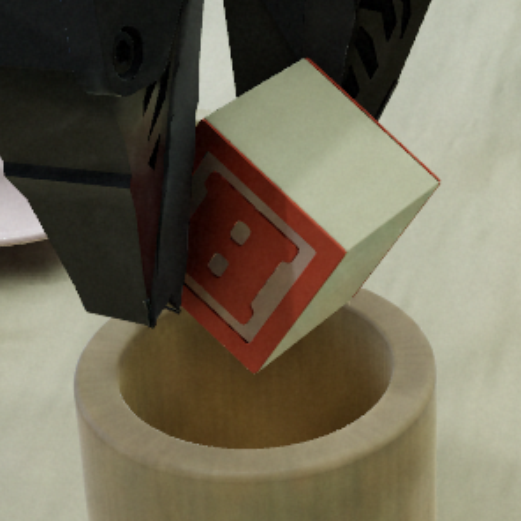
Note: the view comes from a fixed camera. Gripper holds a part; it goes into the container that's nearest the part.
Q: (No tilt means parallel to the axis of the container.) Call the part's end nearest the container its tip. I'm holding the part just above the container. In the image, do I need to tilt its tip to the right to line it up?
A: Yes

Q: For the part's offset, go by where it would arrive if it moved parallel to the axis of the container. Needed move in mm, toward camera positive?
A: 1.2 mm

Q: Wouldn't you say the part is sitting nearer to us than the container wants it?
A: No

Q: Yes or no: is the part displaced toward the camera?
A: No

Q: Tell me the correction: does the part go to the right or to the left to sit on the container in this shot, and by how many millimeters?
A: To the right, 1.9 millimeters

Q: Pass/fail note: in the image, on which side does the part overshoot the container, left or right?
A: Left

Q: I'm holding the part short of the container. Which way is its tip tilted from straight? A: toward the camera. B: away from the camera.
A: B

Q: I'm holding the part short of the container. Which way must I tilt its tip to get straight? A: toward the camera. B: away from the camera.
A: A
